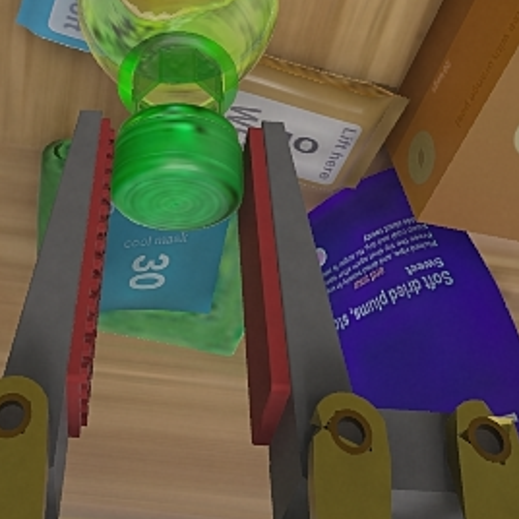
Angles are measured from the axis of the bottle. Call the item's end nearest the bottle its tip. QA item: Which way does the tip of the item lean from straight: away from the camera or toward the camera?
The tip leans 17° toward the camera.
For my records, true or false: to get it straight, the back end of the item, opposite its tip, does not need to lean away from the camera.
True
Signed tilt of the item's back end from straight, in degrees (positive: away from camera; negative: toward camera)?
+17°
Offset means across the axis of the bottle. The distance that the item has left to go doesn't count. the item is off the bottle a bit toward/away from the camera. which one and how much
toward, 2 mm
